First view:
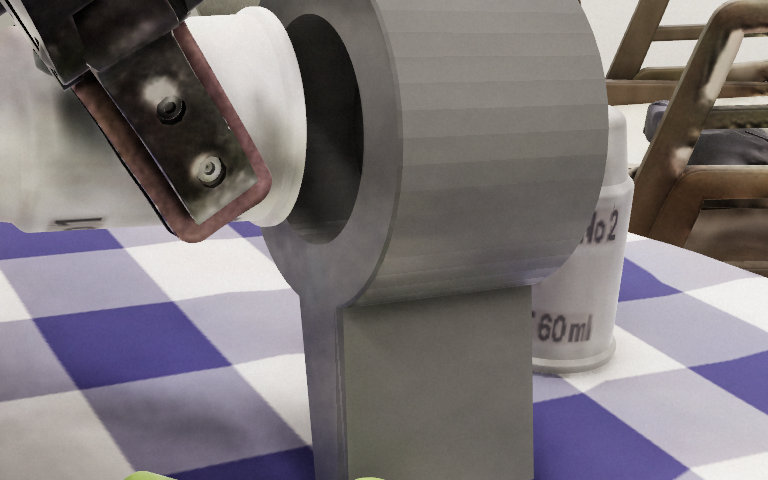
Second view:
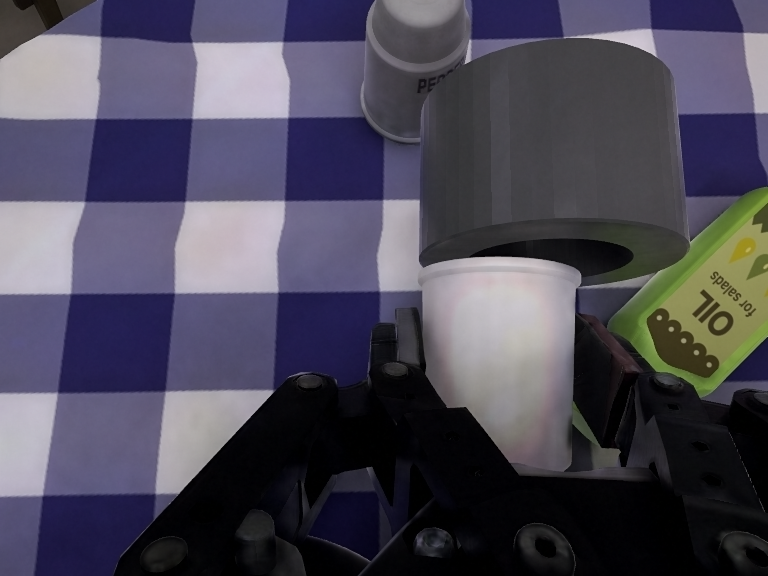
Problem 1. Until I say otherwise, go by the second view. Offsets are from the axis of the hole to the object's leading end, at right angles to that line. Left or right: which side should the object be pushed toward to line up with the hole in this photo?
right

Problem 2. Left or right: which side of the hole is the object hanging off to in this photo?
left
